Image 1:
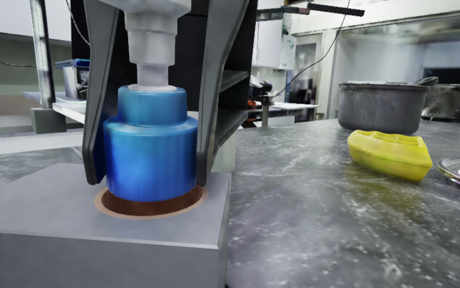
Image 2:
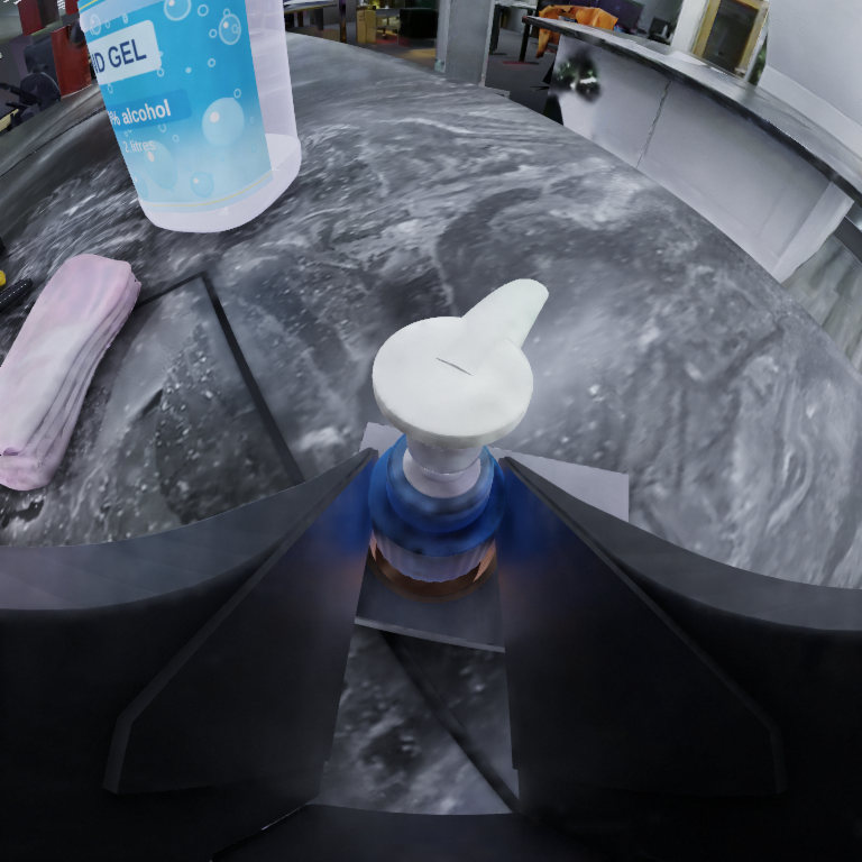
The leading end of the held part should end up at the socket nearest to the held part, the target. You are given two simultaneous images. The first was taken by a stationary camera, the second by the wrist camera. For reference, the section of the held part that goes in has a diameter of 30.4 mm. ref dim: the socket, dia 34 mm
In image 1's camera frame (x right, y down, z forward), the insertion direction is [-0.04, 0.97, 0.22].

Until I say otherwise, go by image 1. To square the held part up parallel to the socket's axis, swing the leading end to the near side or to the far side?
near side

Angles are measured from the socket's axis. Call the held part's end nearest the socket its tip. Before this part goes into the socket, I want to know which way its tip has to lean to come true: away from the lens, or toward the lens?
Toward the lens

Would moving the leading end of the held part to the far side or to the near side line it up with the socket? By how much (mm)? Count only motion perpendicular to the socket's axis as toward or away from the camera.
far side, 0.3 mm

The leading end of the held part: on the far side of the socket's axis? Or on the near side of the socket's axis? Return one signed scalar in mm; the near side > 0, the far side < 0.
0.3

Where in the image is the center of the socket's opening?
(154, 192)

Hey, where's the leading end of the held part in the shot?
(154, 180)

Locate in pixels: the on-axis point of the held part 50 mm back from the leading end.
(150, 23)

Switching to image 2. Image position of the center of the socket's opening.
(433, 531)

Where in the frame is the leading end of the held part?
(434, 525)

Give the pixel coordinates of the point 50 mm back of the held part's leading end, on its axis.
(450, 400)

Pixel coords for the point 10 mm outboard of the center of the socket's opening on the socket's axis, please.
(436, 520)

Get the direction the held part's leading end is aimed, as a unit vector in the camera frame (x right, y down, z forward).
[-0.04, 0.57, 0.82]

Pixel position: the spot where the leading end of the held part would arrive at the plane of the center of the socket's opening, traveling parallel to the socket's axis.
(433, 530)

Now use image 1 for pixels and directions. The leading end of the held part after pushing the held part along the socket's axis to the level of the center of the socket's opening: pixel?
(155, 192)
